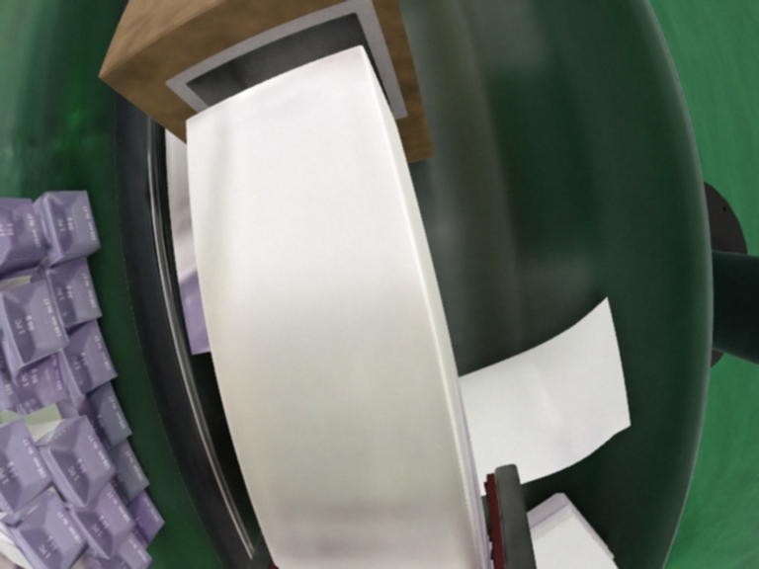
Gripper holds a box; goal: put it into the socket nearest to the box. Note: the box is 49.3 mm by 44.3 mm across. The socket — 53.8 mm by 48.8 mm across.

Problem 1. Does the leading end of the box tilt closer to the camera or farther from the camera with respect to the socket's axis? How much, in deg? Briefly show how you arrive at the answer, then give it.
If it were straight, the box would be seen about 50° from end-on
It's seen about 57° from end-on
Its rear end leans 57 - 50 = 7° farther from the camera, so its leading end points closer to the camera
Answer: Closer, 7°
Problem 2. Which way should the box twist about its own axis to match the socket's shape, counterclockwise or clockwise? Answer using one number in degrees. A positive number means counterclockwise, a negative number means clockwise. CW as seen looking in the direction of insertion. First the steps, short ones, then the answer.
Across its leading end, its midline runs from (229, 148) to (382, 91)
Matched to the socket, that would run from (229, 148) to (383, 92)
So it's rolled about 1° counterclockwise
Answer: -1
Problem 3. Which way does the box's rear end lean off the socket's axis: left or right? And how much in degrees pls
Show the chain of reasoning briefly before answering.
Leading end at (301, 119)
50 mm back along its center line: (333, 288)
If it were straight, that would be at (320, 286)
The difference has a component of 12.4 px right
At about 4.07 px/mm, that's 12.4 / 4.07 = 3.0 mm
Its rear end leans asin(3.0 / 50) = 3° that way, so its leading end points left
Answer: Right, 3°
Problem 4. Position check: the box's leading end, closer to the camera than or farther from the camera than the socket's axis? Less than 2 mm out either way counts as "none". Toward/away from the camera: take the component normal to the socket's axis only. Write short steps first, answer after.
Leading end at (301, 119), socket at (297, 95)
Gap along the axis ≈ 15.5 mm
Pushed straight in, it lands at (297, 82)
Its miss has a component of 12.2 px closer to the camera
Scale that way ≈ 2.11 px/mm
Offset = 12.2 / 2.11 = 5.8 mm
Answer: Closer
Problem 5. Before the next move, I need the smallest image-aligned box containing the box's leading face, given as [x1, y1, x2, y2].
[185, 44, 396, 170]
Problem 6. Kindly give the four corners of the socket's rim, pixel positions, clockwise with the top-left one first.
(184, 83), (355, 11), (393, 113), (260, 155)
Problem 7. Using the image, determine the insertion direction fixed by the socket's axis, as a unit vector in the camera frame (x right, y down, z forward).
[-0.17, -0.96, 0.23]
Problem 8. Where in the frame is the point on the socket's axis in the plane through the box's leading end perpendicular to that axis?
(300, 131)
